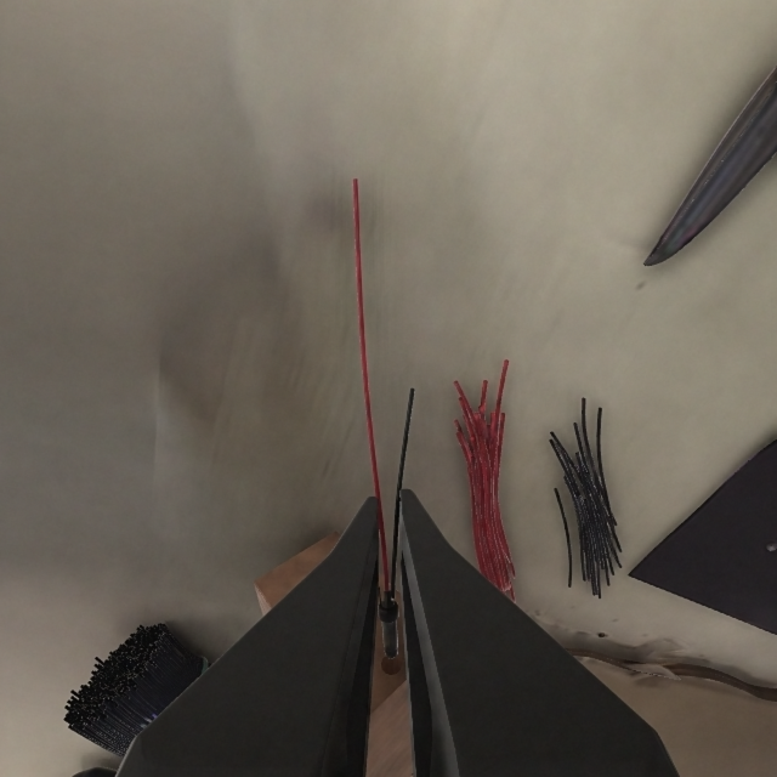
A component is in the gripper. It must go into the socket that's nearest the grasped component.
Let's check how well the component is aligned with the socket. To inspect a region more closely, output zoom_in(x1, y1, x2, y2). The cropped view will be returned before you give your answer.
zoom_in(270, 507, 540, 777)
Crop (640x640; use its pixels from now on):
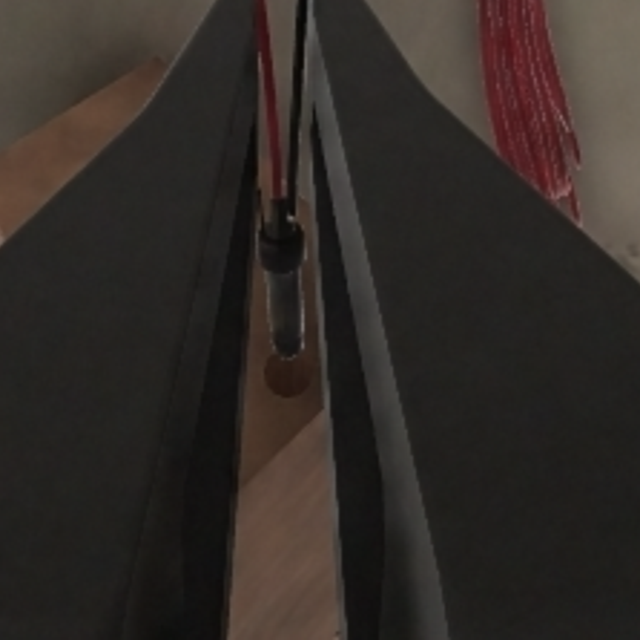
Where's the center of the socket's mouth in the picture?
(291, 371)
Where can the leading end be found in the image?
(288, 350)
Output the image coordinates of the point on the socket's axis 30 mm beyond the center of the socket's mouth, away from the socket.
(277, 214)
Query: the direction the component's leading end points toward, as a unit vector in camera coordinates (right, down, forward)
[0.05, 0.99, 0.10]
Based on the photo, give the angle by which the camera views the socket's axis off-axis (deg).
31
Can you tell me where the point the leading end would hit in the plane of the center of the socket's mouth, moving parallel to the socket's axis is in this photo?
(296, 446)
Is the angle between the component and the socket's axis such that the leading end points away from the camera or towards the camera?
Towards
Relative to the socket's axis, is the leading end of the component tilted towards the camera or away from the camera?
Towards
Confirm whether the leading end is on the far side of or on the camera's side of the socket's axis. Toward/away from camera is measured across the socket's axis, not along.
Camera's side
